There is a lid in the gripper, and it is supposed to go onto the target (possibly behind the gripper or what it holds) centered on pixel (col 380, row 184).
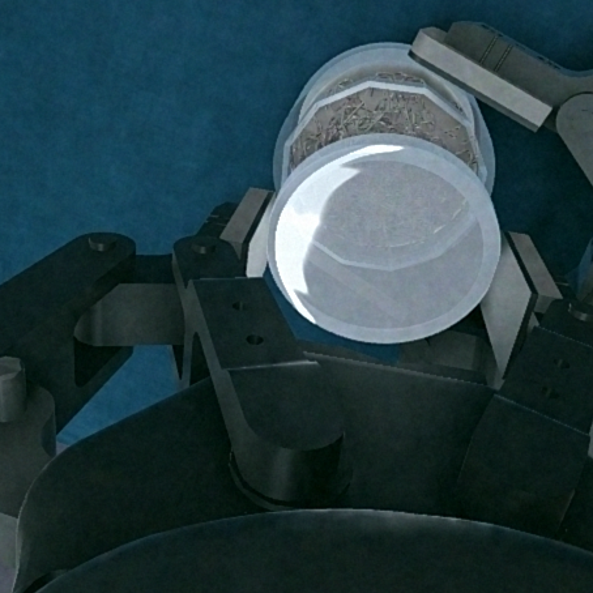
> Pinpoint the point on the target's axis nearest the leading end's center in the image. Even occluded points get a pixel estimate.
(380, 190)
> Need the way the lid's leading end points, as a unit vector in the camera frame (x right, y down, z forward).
[0.13, -0.52, 0.84]
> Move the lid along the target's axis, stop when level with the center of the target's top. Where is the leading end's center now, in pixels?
(381, 233)
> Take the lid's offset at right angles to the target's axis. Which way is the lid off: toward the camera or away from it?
Away from the camera, 14.6 mm.
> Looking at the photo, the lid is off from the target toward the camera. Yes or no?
No
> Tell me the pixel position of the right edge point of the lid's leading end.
(495, 247)
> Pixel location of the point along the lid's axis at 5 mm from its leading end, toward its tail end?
(380, 249)
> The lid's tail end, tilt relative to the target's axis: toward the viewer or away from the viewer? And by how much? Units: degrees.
1° away
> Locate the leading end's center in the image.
(380, 240)
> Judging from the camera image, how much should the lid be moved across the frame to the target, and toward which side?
1.0 mm toward the left
